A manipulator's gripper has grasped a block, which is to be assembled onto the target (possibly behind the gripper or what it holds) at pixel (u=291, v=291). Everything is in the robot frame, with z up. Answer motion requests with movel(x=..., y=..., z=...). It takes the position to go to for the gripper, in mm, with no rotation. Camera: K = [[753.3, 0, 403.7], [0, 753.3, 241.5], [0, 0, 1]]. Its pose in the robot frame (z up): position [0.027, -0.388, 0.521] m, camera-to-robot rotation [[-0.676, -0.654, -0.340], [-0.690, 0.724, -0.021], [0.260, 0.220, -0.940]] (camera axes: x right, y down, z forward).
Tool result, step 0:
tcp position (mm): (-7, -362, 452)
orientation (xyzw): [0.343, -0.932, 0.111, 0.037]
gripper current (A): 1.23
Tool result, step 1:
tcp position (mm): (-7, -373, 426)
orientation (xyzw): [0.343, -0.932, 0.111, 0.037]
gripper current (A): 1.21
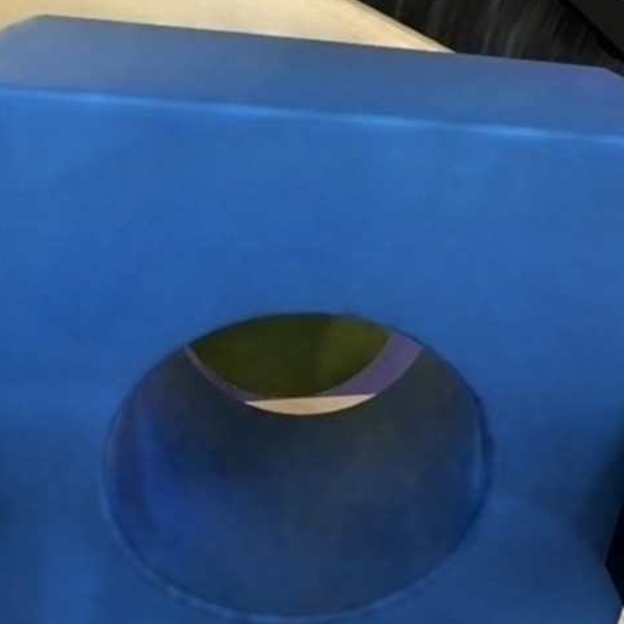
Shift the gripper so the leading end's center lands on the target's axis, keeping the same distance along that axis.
movel(x=-8, y=-371, z=426)
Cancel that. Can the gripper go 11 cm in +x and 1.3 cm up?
movel(x=103, y=-373, z=439)
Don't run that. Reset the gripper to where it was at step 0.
movel(x=-7, y=-362, z=452)
